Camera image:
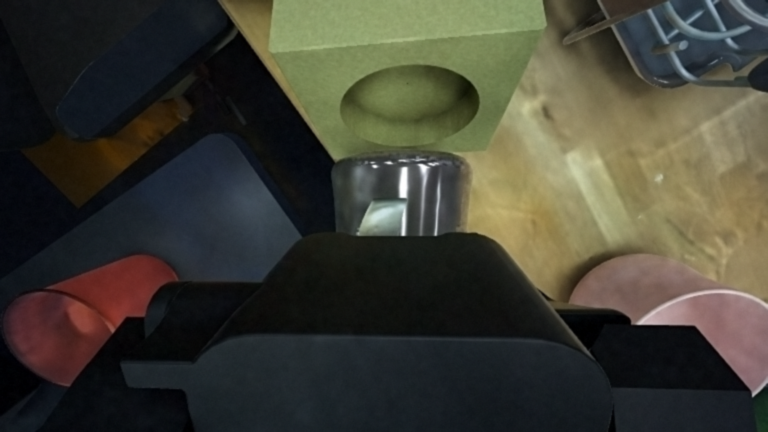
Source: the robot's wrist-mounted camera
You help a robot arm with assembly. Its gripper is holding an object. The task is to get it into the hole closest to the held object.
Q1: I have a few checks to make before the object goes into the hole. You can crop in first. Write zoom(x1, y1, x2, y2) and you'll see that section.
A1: zoom(210, 0, 550, 340)
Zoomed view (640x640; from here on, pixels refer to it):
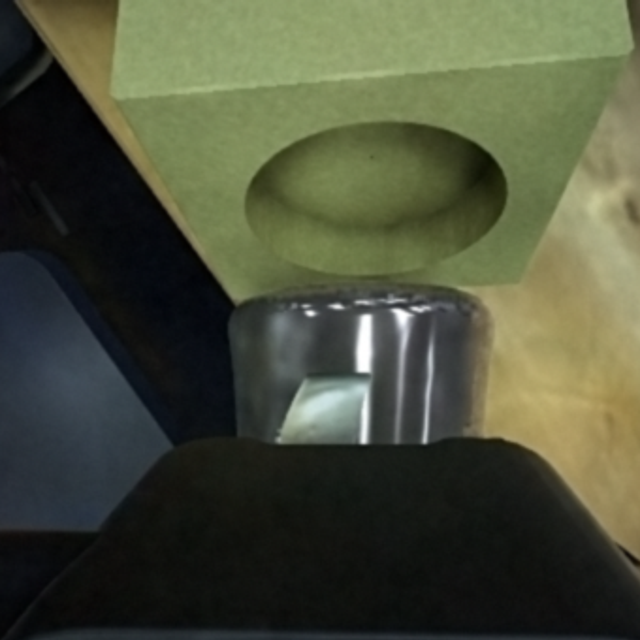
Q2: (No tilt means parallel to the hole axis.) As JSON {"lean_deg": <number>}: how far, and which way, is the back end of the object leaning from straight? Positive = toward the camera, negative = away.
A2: {"lean_deg": -15}
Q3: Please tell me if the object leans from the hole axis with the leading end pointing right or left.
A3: right
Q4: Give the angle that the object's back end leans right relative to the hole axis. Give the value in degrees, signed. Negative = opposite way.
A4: -2
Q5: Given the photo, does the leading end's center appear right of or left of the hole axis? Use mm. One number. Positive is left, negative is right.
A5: 4.7
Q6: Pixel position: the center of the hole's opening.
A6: (373, 215)
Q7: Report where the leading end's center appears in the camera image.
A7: (360, 303)
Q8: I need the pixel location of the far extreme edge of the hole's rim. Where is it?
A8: (374, 275)
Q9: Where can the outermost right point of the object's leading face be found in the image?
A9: (481, 301)
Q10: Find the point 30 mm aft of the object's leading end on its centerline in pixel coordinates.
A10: (360, 404)
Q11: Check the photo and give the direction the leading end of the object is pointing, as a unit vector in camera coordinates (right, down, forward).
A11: [0.00, -1.00, 0.00]
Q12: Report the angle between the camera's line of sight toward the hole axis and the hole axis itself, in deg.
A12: 57°
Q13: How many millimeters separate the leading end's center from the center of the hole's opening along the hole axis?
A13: 31.2 mm
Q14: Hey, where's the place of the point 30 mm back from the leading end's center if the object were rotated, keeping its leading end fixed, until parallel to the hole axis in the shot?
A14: (363, 401)
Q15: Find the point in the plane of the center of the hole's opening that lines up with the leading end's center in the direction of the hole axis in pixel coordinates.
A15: (358, 210)
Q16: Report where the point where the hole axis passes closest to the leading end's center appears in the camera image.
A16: (376, 307)
